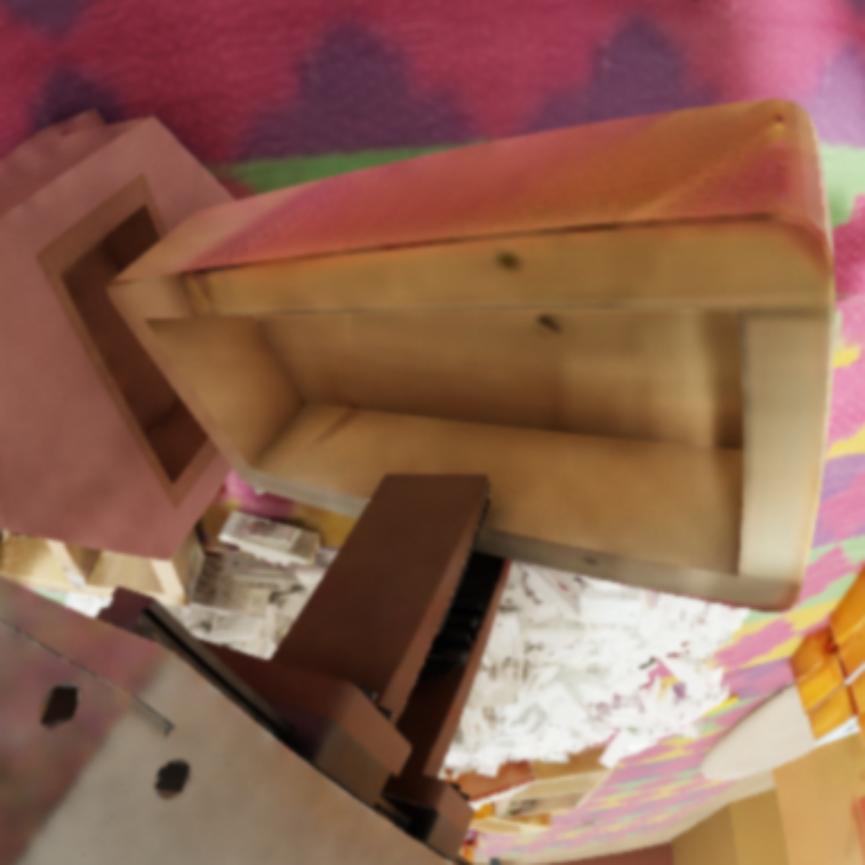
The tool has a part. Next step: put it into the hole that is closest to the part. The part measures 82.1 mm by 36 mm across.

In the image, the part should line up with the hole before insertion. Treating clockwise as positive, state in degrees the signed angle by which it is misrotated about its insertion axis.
-2.3°

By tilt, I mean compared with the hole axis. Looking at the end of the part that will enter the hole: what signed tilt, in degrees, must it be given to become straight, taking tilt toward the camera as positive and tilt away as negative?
18.1°

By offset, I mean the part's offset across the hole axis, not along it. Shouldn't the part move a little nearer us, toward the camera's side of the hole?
Yes

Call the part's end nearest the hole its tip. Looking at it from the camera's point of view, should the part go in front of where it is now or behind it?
front

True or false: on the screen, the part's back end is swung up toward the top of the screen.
True
